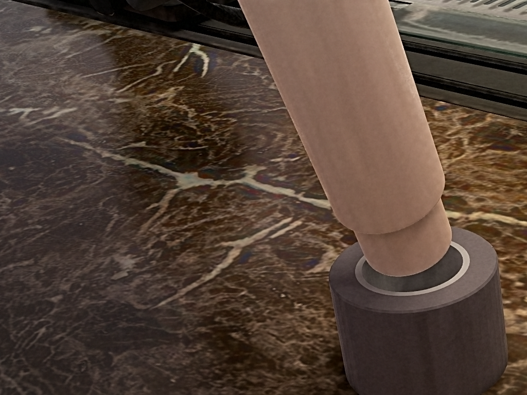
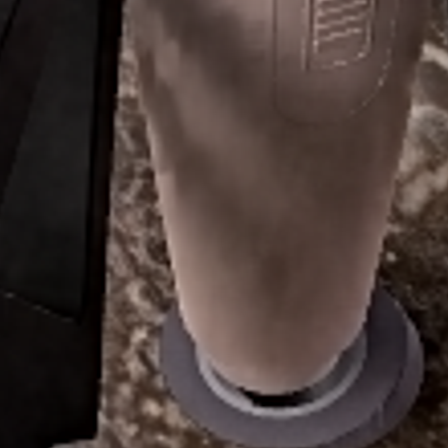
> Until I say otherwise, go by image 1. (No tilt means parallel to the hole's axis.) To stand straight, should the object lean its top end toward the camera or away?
away

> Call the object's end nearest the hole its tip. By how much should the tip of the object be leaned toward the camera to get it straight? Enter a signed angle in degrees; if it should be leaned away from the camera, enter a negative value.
15°

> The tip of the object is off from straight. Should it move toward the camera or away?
toward

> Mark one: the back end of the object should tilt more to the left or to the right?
right

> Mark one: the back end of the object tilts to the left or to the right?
left
